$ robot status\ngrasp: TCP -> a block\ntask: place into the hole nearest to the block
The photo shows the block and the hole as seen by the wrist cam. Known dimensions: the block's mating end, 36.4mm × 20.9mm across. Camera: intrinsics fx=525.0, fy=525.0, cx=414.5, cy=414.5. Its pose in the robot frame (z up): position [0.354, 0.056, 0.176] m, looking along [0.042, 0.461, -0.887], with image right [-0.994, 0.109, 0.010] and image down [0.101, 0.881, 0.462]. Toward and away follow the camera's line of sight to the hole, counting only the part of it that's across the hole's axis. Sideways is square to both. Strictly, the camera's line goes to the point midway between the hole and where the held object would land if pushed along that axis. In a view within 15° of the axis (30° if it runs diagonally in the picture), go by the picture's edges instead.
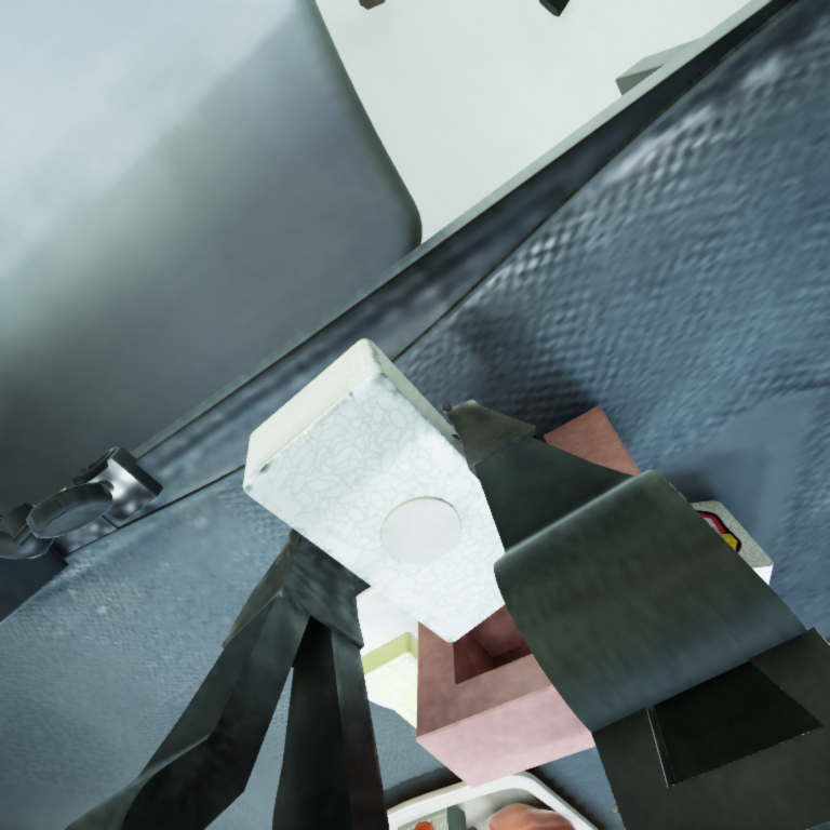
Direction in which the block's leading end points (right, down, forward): [0.63, 0.63, 0.46]
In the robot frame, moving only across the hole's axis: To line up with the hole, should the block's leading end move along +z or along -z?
+z
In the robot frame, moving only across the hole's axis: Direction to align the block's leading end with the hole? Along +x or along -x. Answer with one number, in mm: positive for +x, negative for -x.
2.3
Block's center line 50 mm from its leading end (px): (367, 466)
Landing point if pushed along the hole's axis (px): (517, 604)
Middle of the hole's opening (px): (512, 622)
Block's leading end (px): (492, 575)
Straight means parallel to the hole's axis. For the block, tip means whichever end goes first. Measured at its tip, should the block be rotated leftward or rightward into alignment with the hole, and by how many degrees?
Leftward, 6.2°
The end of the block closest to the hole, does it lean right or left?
It leans right.
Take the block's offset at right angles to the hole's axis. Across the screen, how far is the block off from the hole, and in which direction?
4.3 mm to the right
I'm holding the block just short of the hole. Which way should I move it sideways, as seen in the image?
Left.
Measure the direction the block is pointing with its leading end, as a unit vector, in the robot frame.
[-0.54, 0.83, -0.12]
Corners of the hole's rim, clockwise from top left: (451, 615), (565, 562), (587, 630), (455, 685)
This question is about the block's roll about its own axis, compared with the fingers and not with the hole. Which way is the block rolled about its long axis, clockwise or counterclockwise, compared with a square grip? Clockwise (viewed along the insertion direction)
Counterclockwise
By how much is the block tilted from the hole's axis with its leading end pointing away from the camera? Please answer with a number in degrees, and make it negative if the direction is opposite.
4.6
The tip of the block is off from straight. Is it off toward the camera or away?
away
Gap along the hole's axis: 13.4 mm
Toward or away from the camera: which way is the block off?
Away from the camera
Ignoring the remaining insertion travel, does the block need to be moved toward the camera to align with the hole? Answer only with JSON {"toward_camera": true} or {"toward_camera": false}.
{"toward_camera": true}
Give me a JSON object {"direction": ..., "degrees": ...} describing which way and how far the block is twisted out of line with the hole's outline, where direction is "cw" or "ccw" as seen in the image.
{"direction": "ccw", "degrees": 11.3}
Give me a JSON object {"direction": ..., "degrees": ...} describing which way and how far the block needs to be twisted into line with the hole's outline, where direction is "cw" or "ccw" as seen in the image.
{"direction": "cw", "degrees": 11.3}
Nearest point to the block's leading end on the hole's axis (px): (486, 592)
